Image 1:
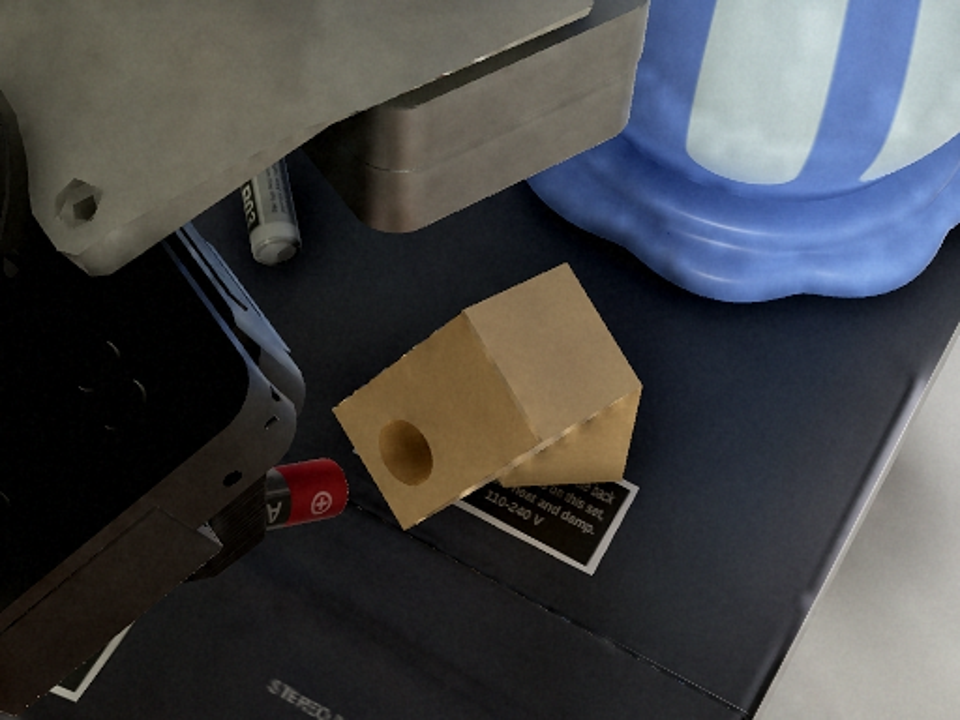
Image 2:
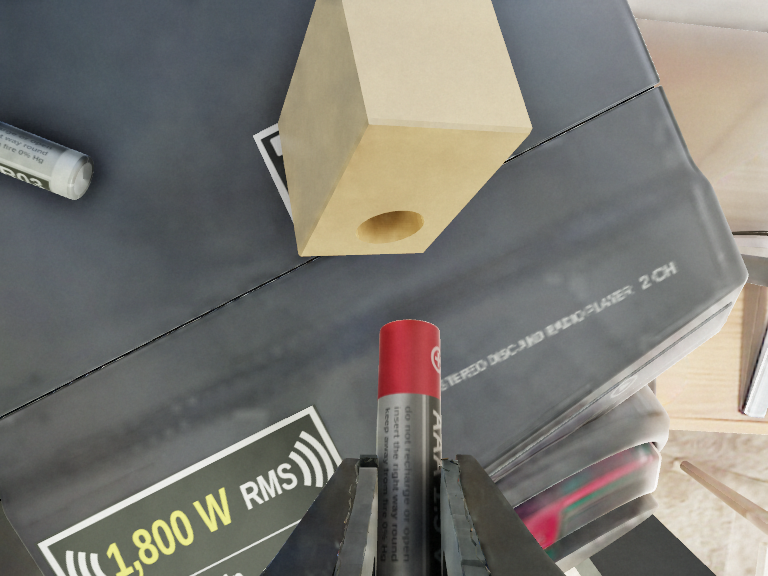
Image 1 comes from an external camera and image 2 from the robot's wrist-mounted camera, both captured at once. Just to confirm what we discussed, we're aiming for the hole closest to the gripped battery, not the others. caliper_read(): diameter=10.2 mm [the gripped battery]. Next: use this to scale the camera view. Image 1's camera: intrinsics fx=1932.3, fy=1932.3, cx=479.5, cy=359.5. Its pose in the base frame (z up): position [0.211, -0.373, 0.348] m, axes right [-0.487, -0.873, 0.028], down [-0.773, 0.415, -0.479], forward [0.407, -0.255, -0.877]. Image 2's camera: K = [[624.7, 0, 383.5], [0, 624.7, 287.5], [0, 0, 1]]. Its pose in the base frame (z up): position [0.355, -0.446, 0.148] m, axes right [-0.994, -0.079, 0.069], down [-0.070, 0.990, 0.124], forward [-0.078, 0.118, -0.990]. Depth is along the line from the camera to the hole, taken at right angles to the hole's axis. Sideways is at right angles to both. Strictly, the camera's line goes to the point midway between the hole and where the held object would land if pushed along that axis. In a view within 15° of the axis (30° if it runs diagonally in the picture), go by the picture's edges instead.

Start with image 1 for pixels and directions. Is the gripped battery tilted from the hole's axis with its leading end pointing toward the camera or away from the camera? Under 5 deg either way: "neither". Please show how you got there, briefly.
If it were straight, the gripped battery would be seen about 50° from end-on
It's seen about 52° from end-on
Its tail end leans 52 - 50 = 2° away from the camera, so its leading end points toward the camera
=> neither

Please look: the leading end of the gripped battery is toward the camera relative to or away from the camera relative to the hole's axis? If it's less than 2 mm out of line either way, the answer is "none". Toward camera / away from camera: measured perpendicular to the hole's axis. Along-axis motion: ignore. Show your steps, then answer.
Image 1: leading end at [336, 486], hole at [405, 452]
Image 2: leading end at [409, 322], hole at [390, 227]
Let g be the gap along the axis, d the offset away from image 1's camera, and s the offset downward in image 1
s ≈ -0.5 mm
In image 1 it looks 13.3 mm out along the axis: 0.73 g + 0.68 d = 13.3
In image 2 it looks -0.2 mm across the axis (right is positive): -0.51 d + 0.86 s = -0.2
Solving: g = 18.6 mm, d = -0.5 mm
=> none

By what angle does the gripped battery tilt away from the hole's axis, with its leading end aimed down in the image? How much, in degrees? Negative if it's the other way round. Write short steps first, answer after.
Leading end at [336, 486]
10 mm back along its center line: [290, 494]
If it were straight, that would be at [296, 507]
The difference has a component of 13.6 px up in the image
At about 5.89 px/mm, that's 13.6 / 5.89 = 2.3 mm
Its tail end leans asin(2.3 / 10) = 13° that way, so its leading end points down in the image
=> +13
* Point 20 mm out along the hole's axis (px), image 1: [330, 492]
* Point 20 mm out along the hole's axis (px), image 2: [412, 331]
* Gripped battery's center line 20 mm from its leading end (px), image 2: [408, 440]
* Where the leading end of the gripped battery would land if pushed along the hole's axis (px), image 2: [388, 226]
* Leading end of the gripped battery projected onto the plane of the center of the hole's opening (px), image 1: [405, 449]

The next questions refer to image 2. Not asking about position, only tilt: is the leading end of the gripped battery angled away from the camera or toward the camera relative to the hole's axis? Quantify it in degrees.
6 deg away
